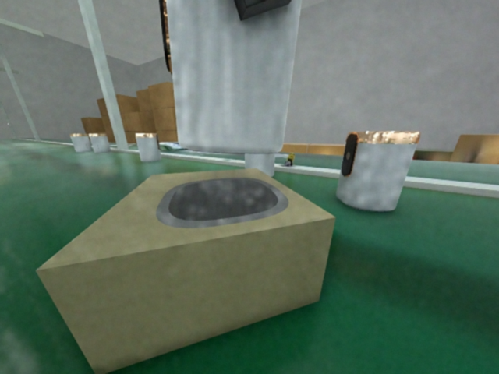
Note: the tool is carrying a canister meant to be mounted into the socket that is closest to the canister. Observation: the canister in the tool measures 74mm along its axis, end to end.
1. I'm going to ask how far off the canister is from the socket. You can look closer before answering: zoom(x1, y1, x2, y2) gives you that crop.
zoom(70, 0, 380, 310)
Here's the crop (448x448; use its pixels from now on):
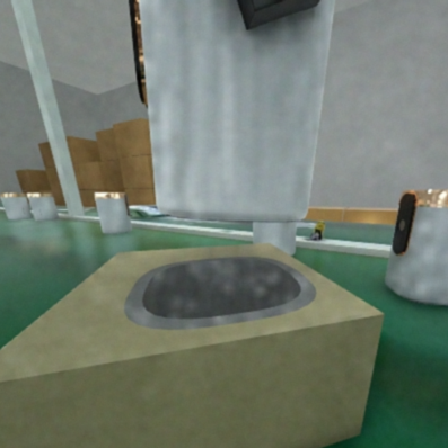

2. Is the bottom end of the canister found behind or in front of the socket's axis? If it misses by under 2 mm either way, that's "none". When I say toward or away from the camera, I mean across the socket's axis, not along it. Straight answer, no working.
behind

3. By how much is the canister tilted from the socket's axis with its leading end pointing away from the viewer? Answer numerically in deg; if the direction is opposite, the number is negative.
1
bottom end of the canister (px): (231, 213)
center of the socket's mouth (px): (223, 279)
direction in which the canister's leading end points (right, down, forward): [-0.06, 0.94, 0.33]
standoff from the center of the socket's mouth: 22.1 mm
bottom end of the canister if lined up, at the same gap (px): (219, 215)
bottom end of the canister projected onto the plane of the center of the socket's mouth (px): (234, 270)
